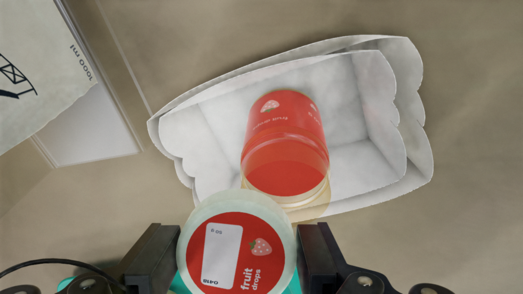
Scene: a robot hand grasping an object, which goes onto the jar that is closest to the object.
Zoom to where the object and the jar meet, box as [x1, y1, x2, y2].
[130, 34, 390, 294]
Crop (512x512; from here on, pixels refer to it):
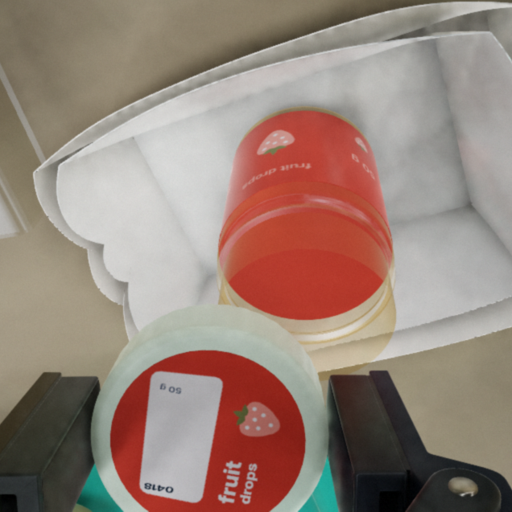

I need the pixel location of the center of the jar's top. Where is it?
(305, 321)

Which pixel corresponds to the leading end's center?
(214, 407)

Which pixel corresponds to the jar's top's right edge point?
(396, 326)

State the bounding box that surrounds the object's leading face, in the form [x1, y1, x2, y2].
[106, 303, 322, 505]

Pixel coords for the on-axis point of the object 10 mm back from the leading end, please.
(211, 426)

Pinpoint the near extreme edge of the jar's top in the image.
(313, 248)

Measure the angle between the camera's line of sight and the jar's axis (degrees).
42.9

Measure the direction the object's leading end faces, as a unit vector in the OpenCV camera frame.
[0.00, -0.17, 0.98]

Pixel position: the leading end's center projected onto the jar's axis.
(307, 372)

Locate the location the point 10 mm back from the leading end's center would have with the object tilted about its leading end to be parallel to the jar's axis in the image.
(210, 440)

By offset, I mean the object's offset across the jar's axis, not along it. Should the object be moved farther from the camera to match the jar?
No

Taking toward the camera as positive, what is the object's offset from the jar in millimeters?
-14.8 mm

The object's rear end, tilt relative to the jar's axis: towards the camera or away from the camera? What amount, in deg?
24.2° towards

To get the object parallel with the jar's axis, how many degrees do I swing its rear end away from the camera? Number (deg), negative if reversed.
+24.2
